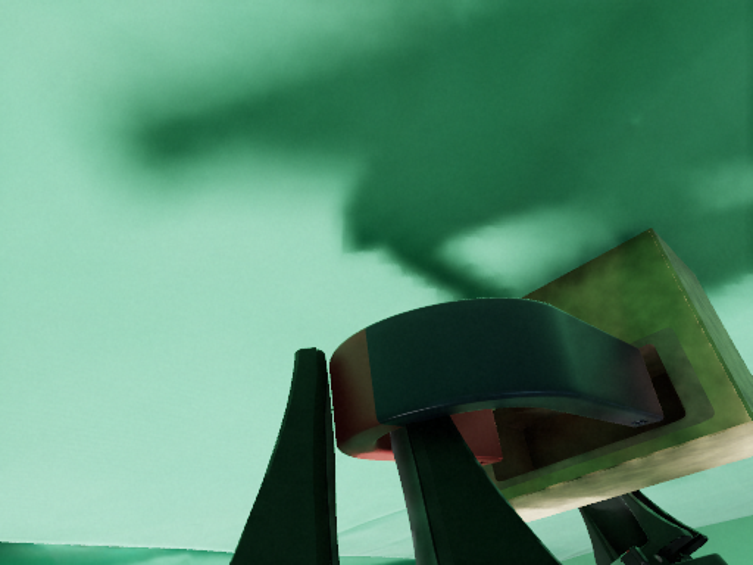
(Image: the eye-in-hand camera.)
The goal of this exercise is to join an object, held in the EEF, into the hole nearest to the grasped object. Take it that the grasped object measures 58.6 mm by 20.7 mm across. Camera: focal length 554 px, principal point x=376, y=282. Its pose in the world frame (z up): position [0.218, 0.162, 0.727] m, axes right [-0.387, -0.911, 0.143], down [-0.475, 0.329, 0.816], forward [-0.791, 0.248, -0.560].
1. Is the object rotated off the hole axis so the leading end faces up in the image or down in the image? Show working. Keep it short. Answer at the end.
Leading end at x=554, y=411
50 mm back along its center line: x=458, y=390
If it were straight, that would be at x=455, y=374
The difference has a component of 14.1 px down in the image
At about 4.23 px/mm, that's 14.1 / 4.23 = 3.3 mm
Its tail end leans asin(3.3 / 50) = 4° that way, so its leading end points up in the image
Final answer: up
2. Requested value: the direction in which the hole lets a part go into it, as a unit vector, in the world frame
[-0.94, -0.35, 0.00]
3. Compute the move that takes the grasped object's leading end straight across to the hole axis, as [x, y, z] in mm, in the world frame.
[1.0, -2.5, 2.2]
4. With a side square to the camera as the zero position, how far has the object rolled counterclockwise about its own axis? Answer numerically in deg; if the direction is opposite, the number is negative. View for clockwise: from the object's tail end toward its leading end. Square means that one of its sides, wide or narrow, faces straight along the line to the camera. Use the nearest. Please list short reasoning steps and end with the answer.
Across its leading end, its midline runs from x=545, y=378 to x=564, y=445
Square to the camera, that would run from x=559, y=377 to x=549, y=445
So it's rolled about 26° counterclockwise
Final answer: 26
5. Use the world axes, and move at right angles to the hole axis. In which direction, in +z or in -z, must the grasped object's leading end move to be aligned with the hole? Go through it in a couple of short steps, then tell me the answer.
Move down in the image ≈ -0.1 mm, along [-0.23, 0.60, 0.77]
Move away from the camera ≈ -3.4 mm, along [-0.27, 0.72, -0.64]
z: -0.1 × 0.77 + -3.4 × -0.64 = 2.1 mm
Final answer: +z
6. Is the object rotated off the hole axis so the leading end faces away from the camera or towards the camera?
away
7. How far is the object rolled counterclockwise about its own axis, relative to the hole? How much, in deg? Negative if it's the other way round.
-5
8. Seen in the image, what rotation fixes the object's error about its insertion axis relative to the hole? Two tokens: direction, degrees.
anticlockwise 5
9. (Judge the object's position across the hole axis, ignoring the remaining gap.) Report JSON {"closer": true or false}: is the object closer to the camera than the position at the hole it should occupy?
{"closer": false}
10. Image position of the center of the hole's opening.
x=570, y=416
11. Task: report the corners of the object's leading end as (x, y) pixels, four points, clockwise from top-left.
x=467, y=404, x=640, y=346, x=666, y=420, x=480, y=466
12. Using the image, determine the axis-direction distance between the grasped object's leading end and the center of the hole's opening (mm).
3.5 mm
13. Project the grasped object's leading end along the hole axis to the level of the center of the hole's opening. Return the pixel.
x=559, y=413
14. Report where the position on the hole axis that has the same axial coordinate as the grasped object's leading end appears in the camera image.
x=564, y=414
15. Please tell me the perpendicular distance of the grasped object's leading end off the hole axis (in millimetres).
3.4 mm
